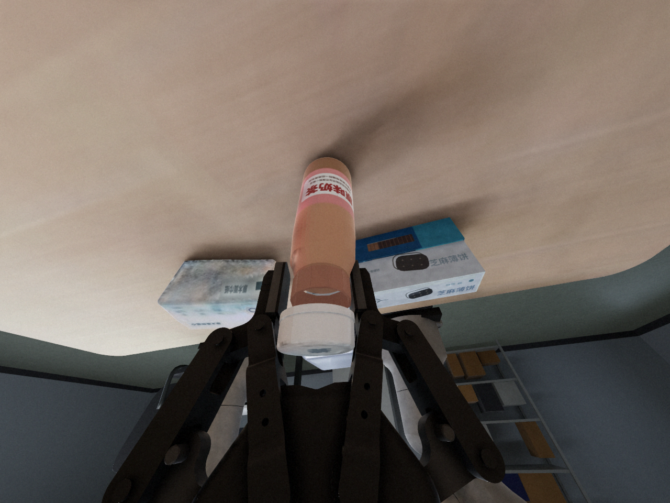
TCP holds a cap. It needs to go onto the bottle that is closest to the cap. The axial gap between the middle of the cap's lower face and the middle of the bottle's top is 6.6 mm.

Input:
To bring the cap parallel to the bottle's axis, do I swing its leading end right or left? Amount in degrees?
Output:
0.0 degrees
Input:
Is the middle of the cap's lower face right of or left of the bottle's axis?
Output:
left
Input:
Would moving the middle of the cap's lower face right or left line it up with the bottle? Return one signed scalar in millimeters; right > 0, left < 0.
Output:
2
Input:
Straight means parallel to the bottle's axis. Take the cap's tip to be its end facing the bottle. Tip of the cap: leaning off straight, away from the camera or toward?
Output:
Toward
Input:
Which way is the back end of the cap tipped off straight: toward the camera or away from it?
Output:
The back end is tipped away from the camera.
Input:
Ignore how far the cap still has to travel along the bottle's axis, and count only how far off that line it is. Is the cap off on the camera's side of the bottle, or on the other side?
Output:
the other side
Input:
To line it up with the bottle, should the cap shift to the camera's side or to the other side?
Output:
the camera's side
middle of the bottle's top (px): [321, 303]
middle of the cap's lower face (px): [317, 316]
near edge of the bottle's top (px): [321, 286]
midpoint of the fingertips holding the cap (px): [317, 274]
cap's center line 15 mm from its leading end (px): [317, 345]
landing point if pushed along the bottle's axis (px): [318, 305]
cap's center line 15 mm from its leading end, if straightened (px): [317, 344]
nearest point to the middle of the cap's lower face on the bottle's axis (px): [321, 314]
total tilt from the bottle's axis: 7.1 degrees
